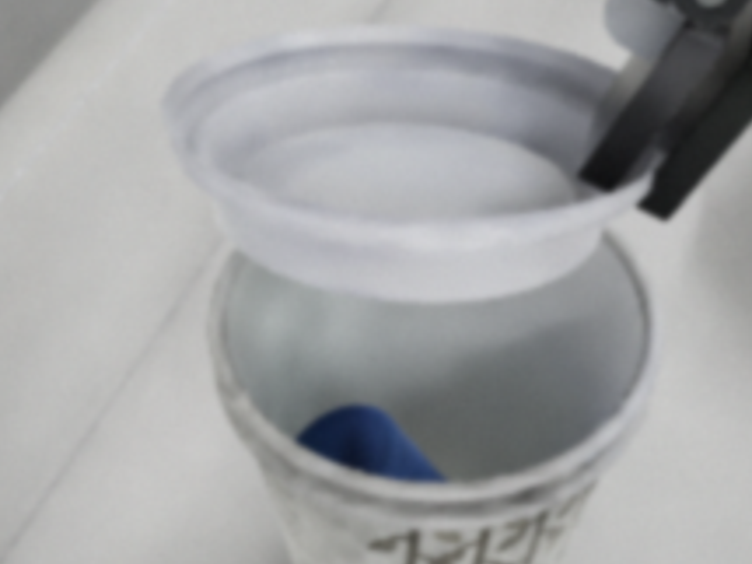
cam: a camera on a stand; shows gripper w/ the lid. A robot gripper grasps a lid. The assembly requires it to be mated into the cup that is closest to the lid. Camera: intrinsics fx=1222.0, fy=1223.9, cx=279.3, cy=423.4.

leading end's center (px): (405, 207)
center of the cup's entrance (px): (431, 307)
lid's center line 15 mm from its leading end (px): (411, 133)
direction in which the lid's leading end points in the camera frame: [-0.02, 0.81, 0.58]
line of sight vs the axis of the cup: 43 degrees
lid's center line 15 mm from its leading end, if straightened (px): (406, 145)
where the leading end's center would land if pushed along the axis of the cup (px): (404, 277)

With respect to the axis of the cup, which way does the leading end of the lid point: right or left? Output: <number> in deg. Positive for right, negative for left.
-3

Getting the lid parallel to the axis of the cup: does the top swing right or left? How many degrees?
3 degrees left

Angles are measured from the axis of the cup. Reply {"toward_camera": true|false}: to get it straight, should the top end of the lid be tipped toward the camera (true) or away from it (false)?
{"toward_camera": true}

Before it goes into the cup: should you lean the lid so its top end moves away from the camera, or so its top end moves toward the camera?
toward

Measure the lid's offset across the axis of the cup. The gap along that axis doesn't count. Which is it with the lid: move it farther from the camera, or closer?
Move it closer to the camera, 8.2 mm.

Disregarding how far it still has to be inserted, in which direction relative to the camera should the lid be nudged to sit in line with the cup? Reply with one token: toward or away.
toward
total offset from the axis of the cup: 9.9 mm
